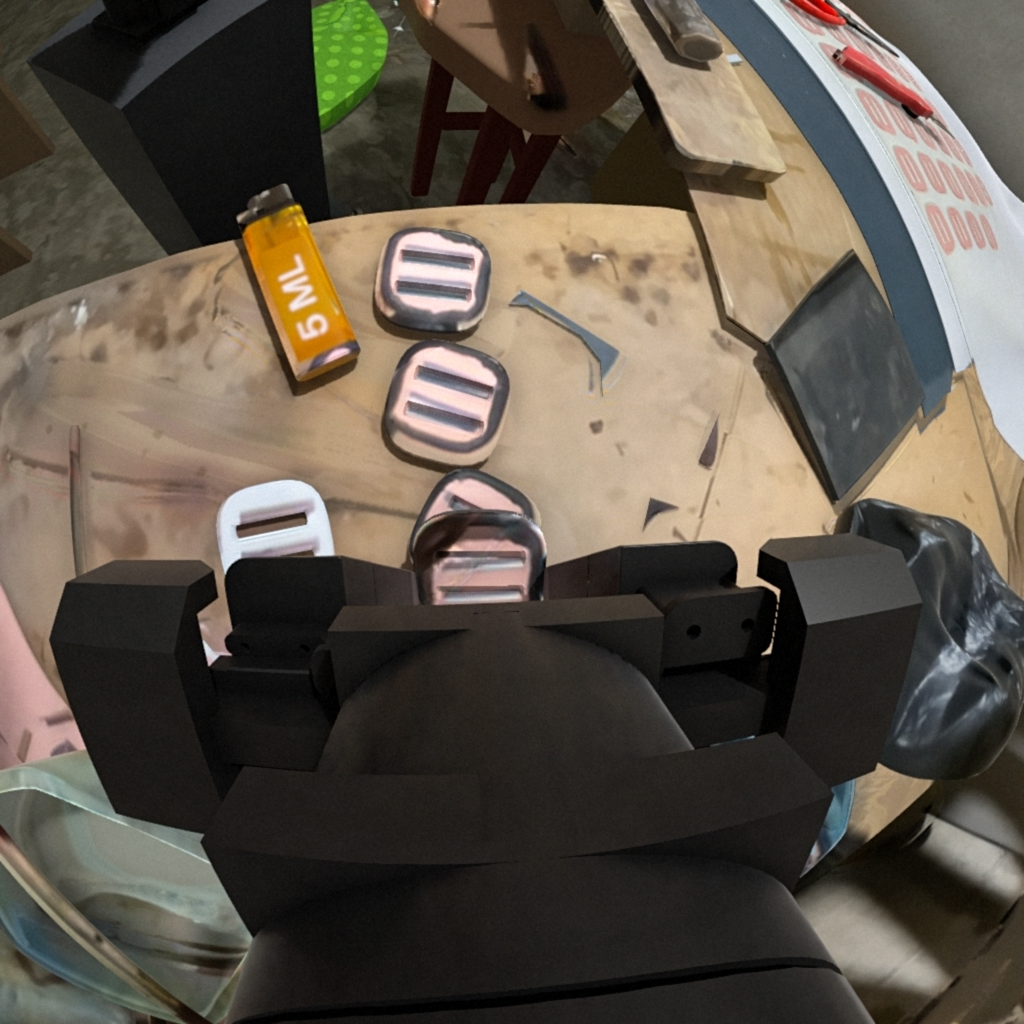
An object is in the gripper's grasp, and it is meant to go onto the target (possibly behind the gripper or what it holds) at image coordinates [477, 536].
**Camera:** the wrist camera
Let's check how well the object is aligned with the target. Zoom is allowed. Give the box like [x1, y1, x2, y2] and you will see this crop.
[330, 430, 640, 740]
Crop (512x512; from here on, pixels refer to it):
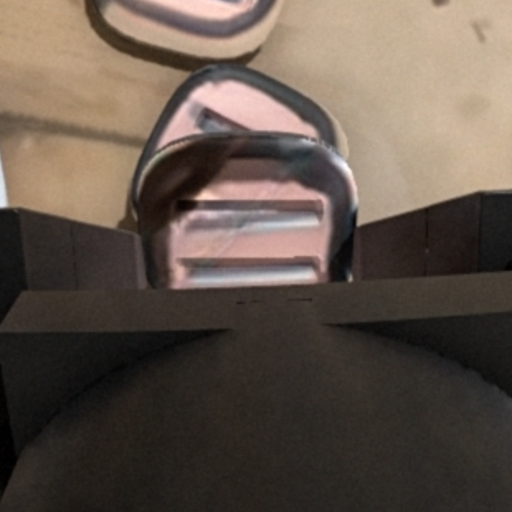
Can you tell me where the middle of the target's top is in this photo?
(243,176)
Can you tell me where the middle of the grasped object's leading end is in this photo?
(247,222)
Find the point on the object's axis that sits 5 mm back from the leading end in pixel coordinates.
(247,236)
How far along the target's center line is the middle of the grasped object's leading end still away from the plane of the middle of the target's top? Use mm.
Can't tell exactly when looking along the axis: roughly 7 to 26 mm. A look from the side would settle it.
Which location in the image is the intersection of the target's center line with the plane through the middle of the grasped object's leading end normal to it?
(253,180)
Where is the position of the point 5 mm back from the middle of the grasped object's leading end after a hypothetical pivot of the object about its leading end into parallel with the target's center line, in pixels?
(251,225)
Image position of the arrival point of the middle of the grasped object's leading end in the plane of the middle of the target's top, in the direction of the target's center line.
(237,216)
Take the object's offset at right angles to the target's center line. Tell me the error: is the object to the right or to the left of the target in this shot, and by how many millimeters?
To the left, 1 millimeter
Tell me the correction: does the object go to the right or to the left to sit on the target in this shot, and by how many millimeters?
To the right, 1 millimeter
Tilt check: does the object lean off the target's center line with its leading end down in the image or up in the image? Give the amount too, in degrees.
27 degrees up
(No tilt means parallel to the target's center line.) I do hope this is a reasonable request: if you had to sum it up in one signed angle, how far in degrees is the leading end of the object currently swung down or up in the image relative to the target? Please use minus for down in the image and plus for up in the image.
+27°
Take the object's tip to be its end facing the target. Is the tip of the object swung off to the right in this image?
Yes.
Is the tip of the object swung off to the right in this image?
Yes.
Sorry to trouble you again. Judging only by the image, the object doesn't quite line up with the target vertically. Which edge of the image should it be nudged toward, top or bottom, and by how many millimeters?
Top, 9 mm
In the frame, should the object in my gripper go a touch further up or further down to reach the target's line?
up
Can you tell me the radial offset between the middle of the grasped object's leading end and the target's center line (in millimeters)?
9
